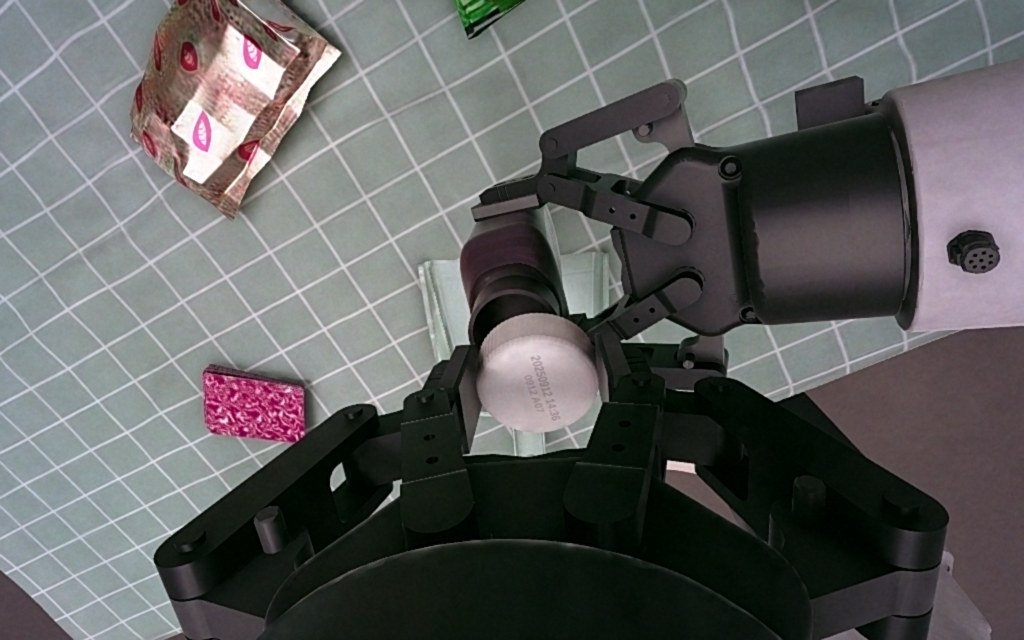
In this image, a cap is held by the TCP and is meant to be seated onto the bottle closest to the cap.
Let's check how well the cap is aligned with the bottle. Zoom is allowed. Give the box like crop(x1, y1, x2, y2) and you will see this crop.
crop(440, 250, 690, 500)
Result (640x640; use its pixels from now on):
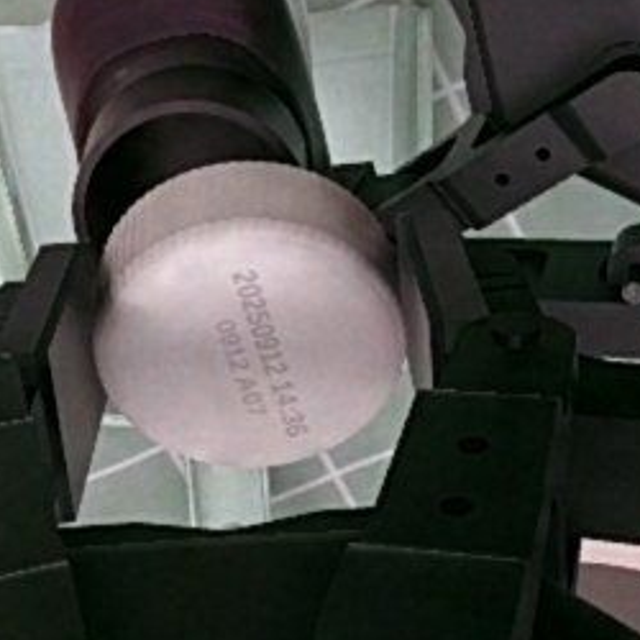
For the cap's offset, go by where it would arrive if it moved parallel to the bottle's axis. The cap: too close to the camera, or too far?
Too far
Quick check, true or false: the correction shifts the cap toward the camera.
True
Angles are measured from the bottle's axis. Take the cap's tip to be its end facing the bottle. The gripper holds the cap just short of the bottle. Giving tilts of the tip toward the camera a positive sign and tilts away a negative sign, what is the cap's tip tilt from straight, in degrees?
+11°
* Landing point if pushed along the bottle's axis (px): (247, 252)
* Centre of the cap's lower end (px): (247, 285)
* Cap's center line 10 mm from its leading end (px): (248, 331)
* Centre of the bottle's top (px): (190, 213)
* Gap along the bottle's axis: 10.8 mm
